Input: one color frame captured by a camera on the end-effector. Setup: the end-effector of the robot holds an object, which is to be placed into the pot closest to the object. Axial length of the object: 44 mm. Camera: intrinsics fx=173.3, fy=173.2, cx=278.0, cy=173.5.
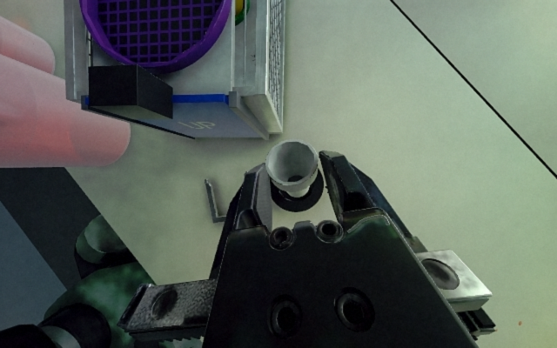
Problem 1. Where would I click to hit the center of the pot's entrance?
x=295, y=184

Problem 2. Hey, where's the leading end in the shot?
x=297, y=186

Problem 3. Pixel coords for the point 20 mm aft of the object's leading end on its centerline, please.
x=294, y=176

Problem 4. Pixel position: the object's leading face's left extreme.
x=285, y=186

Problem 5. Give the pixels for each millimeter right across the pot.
1.1

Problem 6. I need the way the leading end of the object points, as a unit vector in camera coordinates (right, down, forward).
[0.18, 0.42, 0.89]

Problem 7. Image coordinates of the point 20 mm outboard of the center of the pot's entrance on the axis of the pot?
x=295, y=186

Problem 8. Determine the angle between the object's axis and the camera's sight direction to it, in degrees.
22

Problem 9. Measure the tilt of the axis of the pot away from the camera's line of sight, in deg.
5

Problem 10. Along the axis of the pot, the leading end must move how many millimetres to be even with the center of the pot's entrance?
Hard to tell from nearly end-on: roughly 5 to 22 mm. A side view would settle it.

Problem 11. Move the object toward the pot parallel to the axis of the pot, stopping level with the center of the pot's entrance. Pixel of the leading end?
x=297, y=185

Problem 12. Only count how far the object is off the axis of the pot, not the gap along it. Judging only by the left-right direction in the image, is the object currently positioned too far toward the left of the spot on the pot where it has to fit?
No

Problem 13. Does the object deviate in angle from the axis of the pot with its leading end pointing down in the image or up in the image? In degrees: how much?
27 deg down

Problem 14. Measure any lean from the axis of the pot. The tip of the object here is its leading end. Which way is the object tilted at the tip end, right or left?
Right

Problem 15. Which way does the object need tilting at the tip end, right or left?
Left
